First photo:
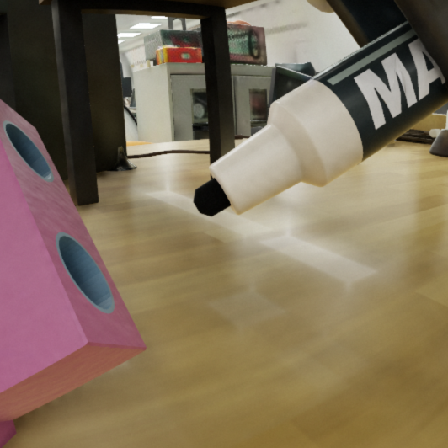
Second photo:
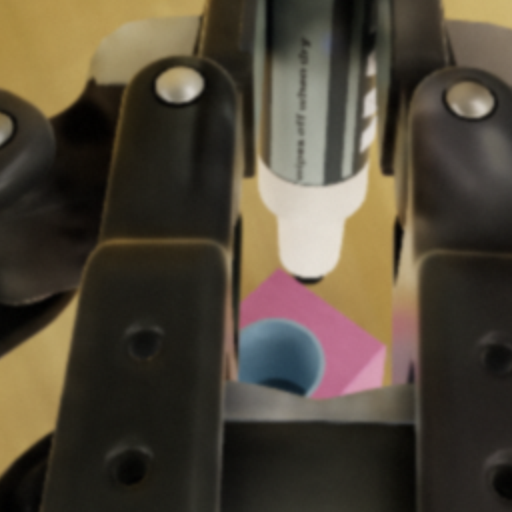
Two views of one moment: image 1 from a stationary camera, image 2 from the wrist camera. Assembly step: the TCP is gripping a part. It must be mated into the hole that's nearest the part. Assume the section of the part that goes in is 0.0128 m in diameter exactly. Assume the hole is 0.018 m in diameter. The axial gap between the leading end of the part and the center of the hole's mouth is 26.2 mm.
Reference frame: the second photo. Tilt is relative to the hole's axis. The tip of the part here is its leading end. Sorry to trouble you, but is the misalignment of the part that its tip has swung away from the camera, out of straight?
No

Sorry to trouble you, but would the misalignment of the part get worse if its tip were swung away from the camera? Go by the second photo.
No
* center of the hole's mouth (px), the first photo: (86, 271)
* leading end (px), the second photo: (308, 277)
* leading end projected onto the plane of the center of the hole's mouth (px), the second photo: (305, 363)
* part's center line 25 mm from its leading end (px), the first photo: (307, 138)
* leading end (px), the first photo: (196, 207)
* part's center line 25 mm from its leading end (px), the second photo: (313, 174)
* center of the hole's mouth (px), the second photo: (274, 362)

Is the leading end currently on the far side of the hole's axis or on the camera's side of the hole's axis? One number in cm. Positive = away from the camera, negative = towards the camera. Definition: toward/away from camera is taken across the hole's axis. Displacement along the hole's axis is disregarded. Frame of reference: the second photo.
-0.02

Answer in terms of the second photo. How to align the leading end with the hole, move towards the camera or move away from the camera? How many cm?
away, 0.02 cm
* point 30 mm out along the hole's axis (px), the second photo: (274, 262)
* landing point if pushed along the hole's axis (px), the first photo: (82, 283)
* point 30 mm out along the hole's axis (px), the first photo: (207, 189)

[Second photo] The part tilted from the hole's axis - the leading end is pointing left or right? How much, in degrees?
left, 1°
